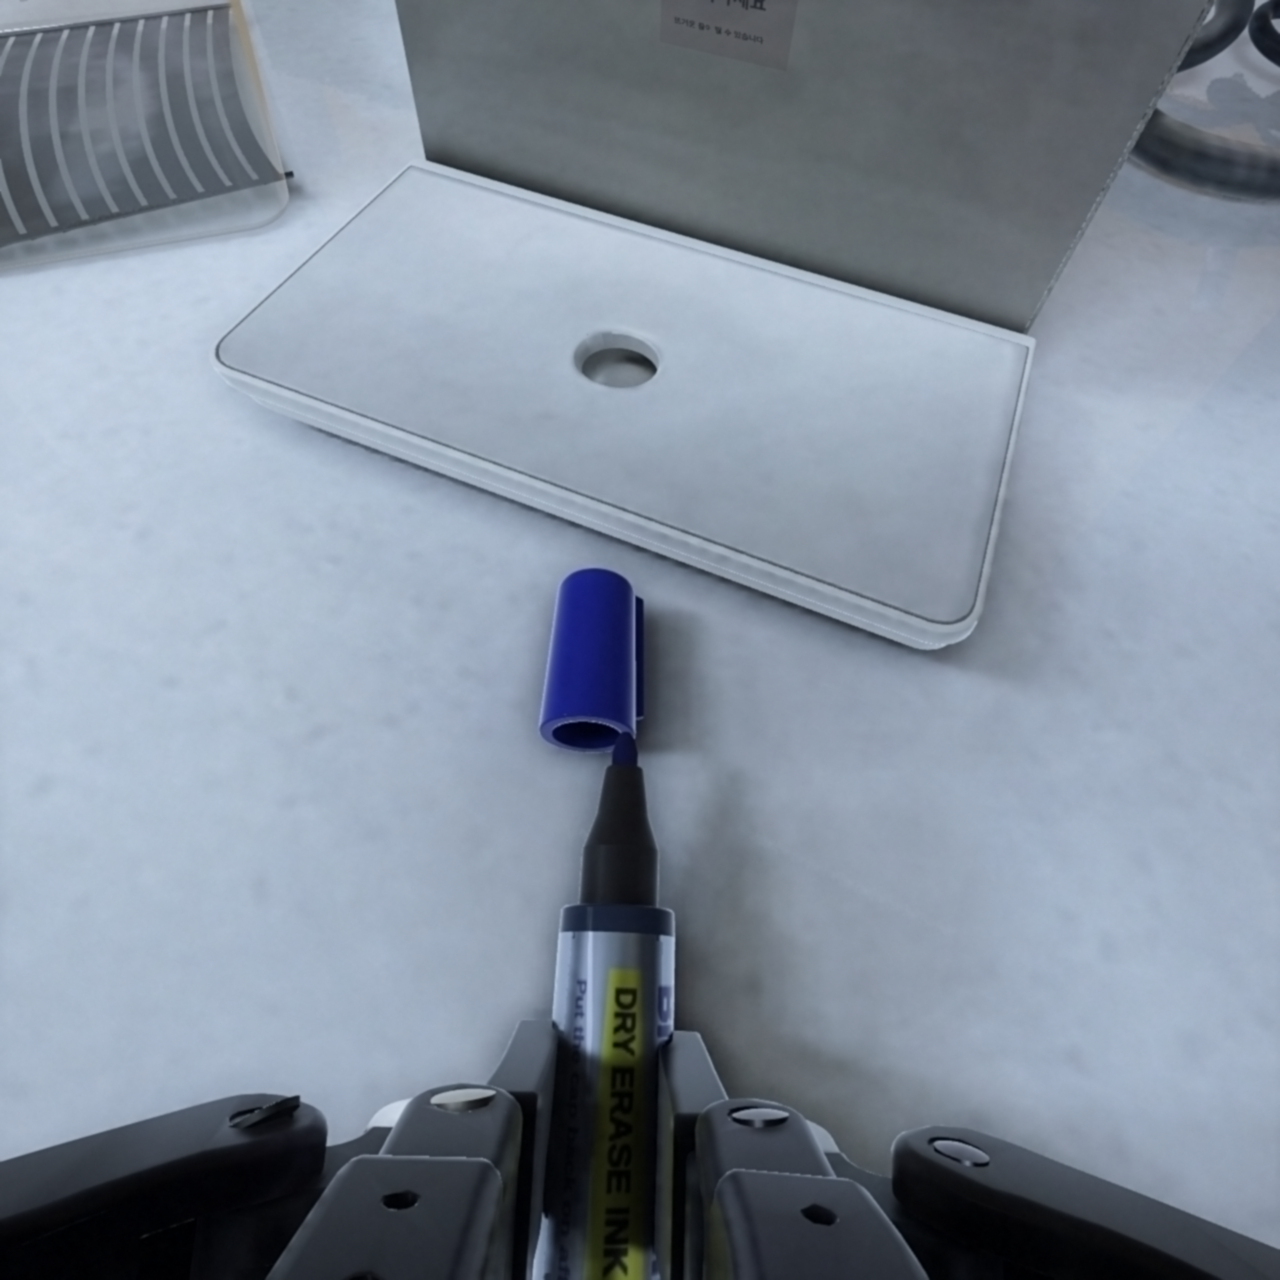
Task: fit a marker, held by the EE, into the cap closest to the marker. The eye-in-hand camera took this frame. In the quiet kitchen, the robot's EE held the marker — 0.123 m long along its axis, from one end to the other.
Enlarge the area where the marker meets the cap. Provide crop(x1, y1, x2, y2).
crop(510, 610, 800, 900)
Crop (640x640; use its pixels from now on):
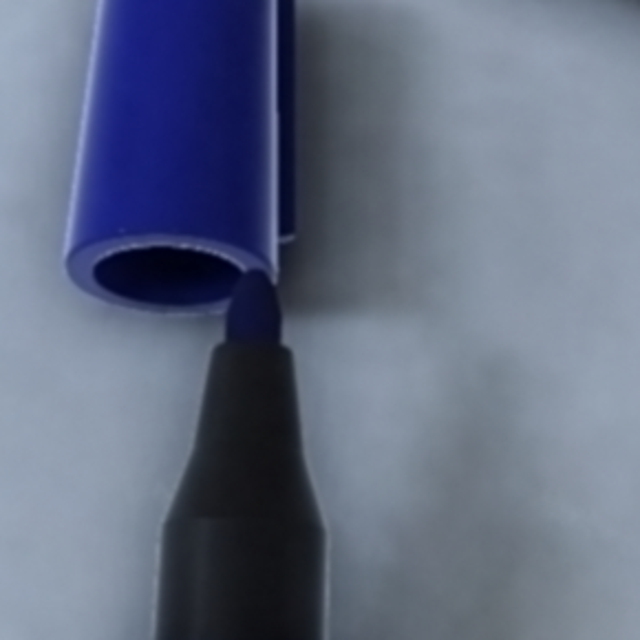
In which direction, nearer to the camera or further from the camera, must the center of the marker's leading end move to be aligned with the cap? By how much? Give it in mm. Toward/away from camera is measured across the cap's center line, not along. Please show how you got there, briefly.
Leading end at x=256, y=267, cap at x=169, y=276
Gap along the axis ≈ 2.8 mm
Pushed straight in, it lands at x=257, y=236
Its miss has a component of 44.0 px nearer to the camera
Scale that way ≈ 4.69 px/mm
Offset = 44.0 / 4.69 = 9.4 mm
Answer: 9.4 mm further
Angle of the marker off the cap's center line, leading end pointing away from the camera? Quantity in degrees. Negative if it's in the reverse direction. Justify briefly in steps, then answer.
If it were straight, the marker would be seen about 67° from end-on
It's seen about 72° from end-on
Its tail end leans 72 - 67 = 5° further from the camera, so its leading end points nearer to the camera
Answer: -5
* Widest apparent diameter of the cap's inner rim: 156 px
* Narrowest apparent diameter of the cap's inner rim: 60 px
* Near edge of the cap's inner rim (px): x=169, y=244
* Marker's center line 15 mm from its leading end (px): x=247, y=452
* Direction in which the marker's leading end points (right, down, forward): [0.04, -0.91, 0.42]
